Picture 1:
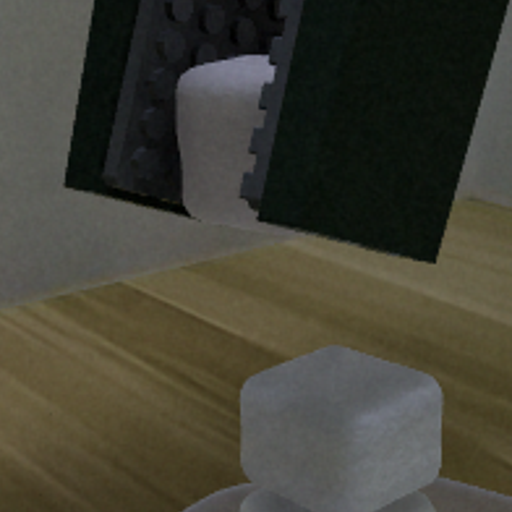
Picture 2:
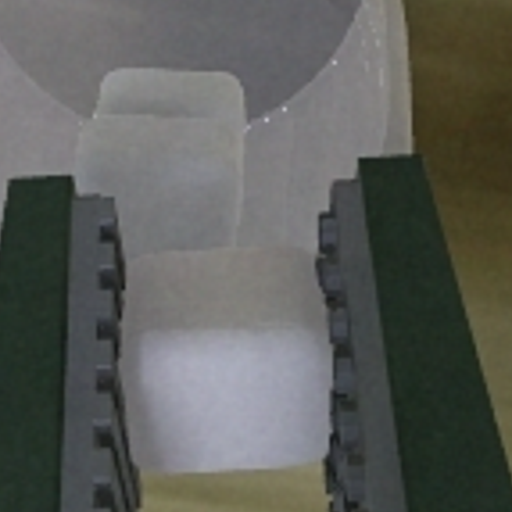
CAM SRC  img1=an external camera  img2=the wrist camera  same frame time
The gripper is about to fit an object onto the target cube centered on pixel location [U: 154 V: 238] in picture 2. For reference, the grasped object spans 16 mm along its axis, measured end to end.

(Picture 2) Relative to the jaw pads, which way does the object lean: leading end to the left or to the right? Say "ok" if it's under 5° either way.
ok
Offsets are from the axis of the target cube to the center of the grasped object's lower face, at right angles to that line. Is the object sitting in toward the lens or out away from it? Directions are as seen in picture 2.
in
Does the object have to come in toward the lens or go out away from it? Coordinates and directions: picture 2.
out
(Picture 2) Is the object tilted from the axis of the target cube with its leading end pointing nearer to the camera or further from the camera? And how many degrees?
1° further
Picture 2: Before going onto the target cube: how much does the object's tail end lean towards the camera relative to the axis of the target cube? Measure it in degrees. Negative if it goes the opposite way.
1
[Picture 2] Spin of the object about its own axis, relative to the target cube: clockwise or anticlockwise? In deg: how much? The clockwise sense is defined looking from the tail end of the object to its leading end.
7° anticlockwise
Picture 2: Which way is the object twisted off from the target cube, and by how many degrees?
Counterclockwise, 7°
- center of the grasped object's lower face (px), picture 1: (273, 219)
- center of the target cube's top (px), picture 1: (339, 372)
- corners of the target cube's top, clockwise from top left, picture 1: (236, 373), (336, 336), (445, 372), (343, 414)
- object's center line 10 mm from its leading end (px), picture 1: (268, 124)
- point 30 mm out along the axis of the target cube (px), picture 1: (337, 87)
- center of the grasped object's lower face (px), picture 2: (222, 304)
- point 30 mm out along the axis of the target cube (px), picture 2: (135, 426)
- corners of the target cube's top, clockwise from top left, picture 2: (76, 164), (235, 171), (226, 308), (79, 301)
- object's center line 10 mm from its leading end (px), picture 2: (225, 369)
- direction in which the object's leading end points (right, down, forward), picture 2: [-0.01, -0.56, 0.83]
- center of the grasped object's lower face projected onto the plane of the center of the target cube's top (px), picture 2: (222, 217)
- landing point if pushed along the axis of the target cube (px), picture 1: (276, 363)
